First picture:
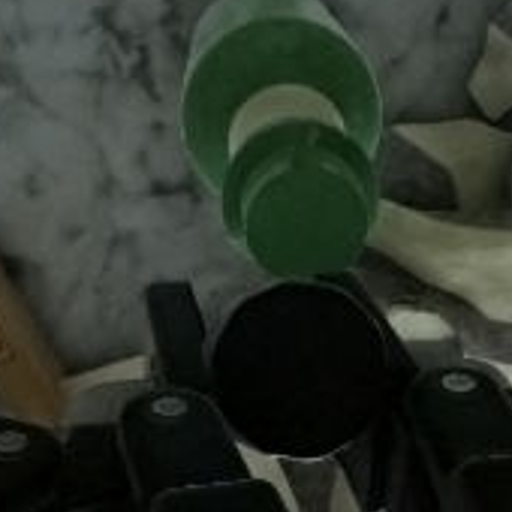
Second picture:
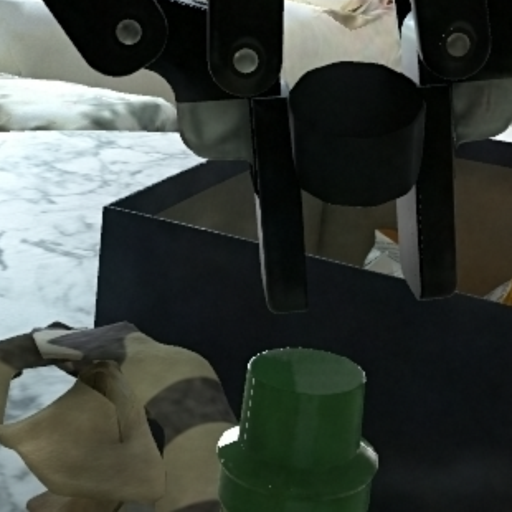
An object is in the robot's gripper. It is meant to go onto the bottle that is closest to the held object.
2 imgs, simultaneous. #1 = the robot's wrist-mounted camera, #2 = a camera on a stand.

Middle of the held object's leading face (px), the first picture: [279, 370]
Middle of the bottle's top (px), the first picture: [306, 227]
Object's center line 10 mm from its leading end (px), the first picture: [293, 371]
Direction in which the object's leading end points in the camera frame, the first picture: [-0.02, 0.16, 0.99]
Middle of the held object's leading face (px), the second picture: [354, 166]
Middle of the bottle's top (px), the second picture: [307, 370]
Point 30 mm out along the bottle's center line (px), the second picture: [326, 200]
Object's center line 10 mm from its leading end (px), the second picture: [356, 120]
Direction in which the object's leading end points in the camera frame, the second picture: [-0.03, 0.77, 0.63]
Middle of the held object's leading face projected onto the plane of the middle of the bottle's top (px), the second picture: [333, 351]
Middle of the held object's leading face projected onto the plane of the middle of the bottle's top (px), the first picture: [271, 281]

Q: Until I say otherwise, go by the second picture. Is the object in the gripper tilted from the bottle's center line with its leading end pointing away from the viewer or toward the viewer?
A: Away

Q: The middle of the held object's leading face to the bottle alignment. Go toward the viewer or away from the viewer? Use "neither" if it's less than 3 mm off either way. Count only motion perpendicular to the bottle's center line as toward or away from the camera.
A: Toward

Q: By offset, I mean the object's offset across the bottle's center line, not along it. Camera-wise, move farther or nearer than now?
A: Nearer

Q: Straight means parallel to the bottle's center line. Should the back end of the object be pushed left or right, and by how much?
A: Right, 4°

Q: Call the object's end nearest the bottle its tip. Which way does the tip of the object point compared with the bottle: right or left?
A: Right

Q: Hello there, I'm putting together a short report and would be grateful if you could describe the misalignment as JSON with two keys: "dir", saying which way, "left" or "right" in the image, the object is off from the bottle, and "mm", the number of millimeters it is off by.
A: {"dir": "right", "mm": 4.1}
